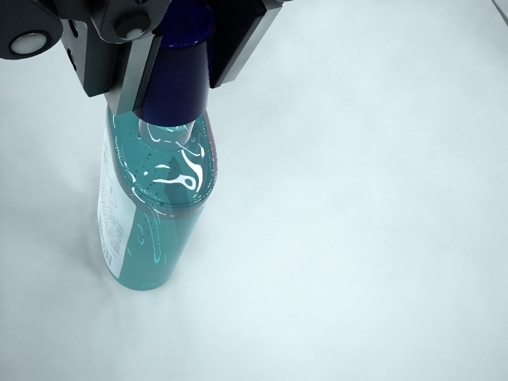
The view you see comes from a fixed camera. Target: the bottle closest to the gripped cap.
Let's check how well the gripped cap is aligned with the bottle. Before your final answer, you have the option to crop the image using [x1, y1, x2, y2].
[50, 10, 270, 230]
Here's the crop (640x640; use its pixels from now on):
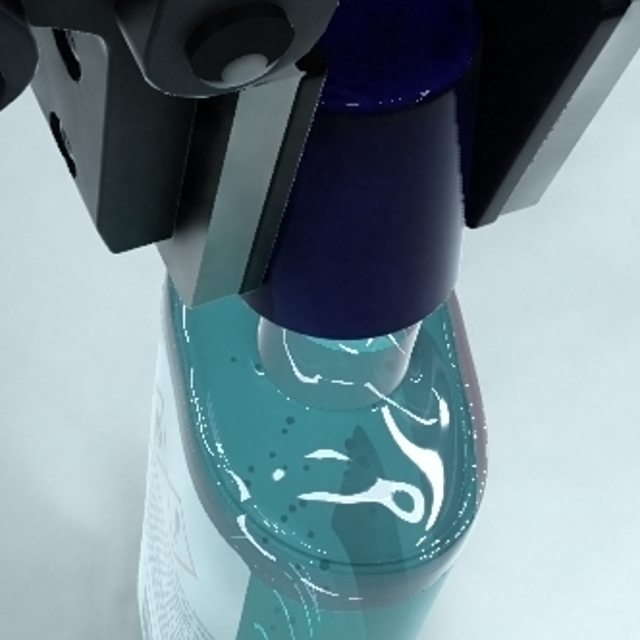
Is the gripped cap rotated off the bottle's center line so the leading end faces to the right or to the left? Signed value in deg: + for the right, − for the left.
9.6
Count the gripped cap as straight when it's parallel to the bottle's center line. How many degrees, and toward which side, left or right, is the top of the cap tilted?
9.6 degrees, left
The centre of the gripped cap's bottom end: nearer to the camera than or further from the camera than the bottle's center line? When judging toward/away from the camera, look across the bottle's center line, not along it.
Further
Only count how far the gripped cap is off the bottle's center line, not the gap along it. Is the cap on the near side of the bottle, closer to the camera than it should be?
No
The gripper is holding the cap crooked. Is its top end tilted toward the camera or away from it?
away
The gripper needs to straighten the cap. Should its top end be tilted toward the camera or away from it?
toward
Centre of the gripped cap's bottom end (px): (343, 255)
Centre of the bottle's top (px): (334, 346)
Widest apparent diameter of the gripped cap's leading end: 238 px
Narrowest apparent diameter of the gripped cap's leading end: 167 px
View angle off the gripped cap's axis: 45.1°
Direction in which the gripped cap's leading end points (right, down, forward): [-0.12, 0.58, 0.80]
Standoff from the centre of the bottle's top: 12.4 mm
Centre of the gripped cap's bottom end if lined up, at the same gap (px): (351, 275)
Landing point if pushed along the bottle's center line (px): (326, 327)
